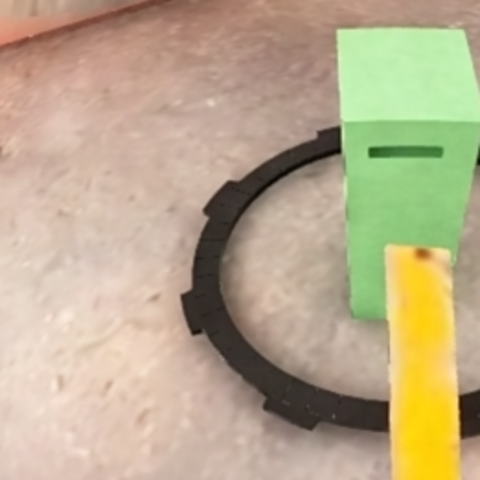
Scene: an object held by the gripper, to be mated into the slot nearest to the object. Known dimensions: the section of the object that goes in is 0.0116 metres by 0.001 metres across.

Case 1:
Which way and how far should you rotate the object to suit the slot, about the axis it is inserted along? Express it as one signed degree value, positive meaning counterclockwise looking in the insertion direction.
+8.0°

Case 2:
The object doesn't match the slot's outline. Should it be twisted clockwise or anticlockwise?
anticlockwise

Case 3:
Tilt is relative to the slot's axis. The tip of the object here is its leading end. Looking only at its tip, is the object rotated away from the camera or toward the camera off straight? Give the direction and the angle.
Toward the camera, 4.9°

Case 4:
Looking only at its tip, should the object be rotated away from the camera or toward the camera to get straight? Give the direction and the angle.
Away from the camera, 4.9°

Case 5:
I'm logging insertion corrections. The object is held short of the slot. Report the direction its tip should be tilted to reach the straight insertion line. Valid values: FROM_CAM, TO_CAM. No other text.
FROM_CAM

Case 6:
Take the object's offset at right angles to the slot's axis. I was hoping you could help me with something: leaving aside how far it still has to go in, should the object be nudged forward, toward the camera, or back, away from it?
forward

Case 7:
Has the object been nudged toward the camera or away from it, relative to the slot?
Away from it

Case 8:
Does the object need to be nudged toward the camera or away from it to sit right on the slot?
Toward it

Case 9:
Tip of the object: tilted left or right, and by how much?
Right by 2.2°

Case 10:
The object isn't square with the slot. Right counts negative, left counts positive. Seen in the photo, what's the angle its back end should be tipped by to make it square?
-2.2°

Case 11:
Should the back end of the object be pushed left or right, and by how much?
Right, 2.2°
